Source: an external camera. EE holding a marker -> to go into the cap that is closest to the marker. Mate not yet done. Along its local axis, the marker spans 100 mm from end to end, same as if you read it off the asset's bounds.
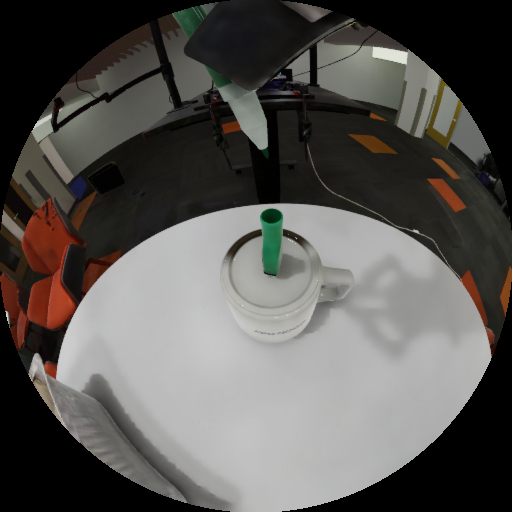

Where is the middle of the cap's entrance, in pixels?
(271, 215)
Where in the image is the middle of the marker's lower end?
(268, 159)
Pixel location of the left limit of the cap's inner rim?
(261, 216)
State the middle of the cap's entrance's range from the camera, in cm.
8.4 cm
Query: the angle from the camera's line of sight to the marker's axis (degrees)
63
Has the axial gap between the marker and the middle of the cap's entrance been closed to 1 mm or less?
no
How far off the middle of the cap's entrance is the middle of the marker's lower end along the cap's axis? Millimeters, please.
29.7 mm
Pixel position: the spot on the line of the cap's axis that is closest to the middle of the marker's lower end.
(267, 159)
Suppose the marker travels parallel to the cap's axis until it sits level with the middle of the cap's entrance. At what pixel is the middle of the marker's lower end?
(271, 215)
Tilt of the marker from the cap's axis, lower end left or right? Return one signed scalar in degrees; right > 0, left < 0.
14
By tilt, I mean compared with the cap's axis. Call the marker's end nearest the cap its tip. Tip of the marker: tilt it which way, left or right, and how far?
14° to the left
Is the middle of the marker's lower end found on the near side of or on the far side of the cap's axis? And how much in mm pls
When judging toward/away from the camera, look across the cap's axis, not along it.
0.1 mm to the near side
